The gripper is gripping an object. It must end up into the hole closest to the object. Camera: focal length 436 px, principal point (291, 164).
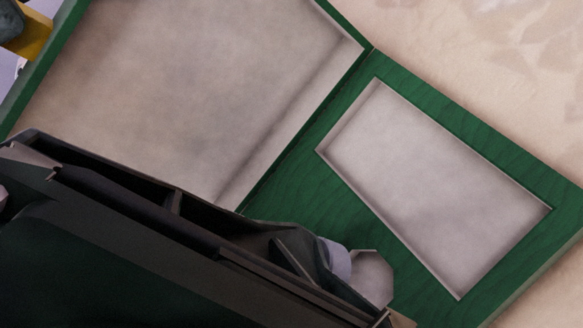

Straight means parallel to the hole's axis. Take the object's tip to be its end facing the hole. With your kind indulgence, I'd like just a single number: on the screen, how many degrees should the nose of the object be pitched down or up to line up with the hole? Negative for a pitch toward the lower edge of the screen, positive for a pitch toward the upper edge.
+7°

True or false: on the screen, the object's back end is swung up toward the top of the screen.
True

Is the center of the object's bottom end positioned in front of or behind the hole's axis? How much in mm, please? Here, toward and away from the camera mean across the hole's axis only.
Behind, 9 mm

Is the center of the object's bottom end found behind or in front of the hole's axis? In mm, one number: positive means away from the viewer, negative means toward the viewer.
9

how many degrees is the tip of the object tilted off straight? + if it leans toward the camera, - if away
+16°

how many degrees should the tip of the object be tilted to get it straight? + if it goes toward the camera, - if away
-16°
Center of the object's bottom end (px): (331, 272)
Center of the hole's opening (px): (361, 282)
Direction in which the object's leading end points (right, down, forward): [0.77, 0.36, 0.53]
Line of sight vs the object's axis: 48°
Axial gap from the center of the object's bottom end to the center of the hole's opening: 12 mm
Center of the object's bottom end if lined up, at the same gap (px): (349, 280)
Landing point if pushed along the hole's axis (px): (344, 274)
